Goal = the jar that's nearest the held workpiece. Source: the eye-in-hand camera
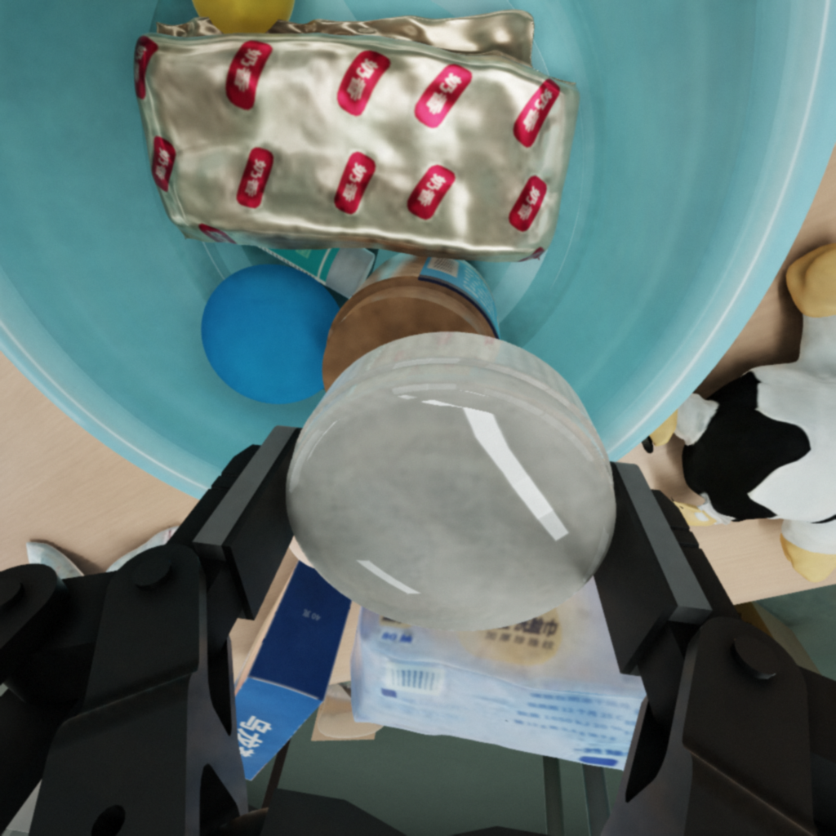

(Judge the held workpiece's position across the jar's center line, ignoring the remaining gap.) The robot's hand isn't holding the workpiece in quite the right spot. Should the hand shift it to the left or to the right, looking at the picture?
It should shift it to the left.

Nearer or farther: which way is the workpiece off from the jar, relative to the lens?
Nearer

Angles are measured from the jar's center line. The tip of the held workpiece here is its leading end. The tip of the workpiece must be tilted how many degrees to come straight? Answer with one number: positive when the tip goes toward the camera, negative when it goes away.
+3°

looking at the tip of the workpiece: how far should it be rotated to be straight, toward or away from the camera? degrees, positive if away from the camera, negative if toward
-3°

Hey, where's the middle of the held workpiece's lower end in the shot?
[448, 465]

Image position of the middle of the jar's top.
[407, 384]

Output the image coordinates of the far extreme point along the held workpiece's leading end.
[424, 558]

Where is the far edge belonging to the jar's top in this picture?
[395, 452]

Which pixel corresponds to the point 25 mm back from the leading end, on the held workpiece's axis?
[441, 540]

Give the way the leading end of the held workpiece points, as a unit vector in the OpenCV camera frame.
[0.12, -0.50, 0.86]

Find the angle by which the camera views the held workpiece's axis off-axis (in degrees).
37 degrees

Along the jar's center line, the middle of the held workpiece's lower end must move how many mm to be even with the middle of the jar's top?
46 mm

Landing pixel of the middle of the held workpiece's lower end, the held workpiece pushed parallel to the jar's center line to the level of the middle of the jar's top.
[456, 381]
